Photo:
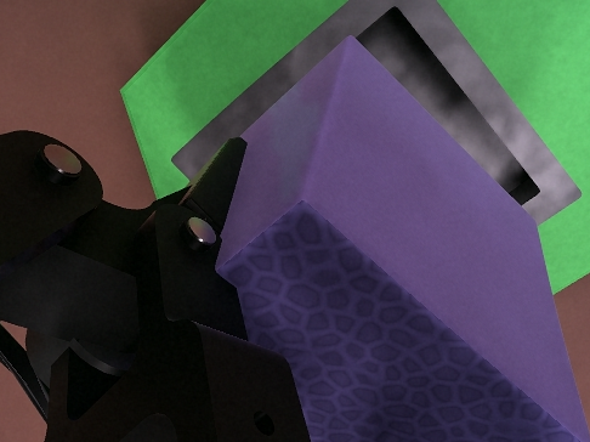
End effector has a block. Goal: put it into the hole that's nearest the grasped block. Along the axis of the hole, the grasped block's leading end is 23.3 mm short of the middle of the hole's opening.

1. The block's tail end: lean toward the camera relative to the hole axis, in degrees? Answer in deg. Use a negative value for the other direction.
-11
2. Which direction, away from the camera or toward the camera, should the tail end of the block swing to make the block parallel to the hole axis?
toward
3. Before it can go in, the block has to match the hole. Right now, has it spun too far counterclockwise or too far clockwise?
counterclockwise
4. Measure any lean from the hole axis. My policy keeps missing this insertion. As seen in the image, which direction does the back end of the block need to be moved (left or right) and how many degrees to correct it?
Right, 4 degrees
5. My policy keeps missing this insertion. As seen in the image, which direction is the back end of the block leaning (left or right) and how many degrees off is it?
Left, 4 degrees
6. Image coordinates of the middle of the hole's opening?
(373, 177)
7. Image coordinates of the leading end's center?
(348, 210)
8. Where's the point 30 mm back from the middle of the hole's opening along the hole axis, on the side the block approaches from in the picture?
(374, 224)
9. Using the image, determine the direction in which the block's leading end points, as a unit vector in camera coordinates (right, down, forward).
[0.15, -0.59, 0.79]
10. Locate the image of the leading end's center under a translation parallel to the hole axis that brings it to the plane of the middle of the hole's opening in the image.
(350, 176)
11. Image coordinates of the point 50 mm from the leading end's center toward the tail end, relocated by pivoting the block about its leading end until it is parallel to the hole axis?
(340, 335)
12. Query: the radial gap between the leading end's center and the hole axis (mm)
6.2 mm
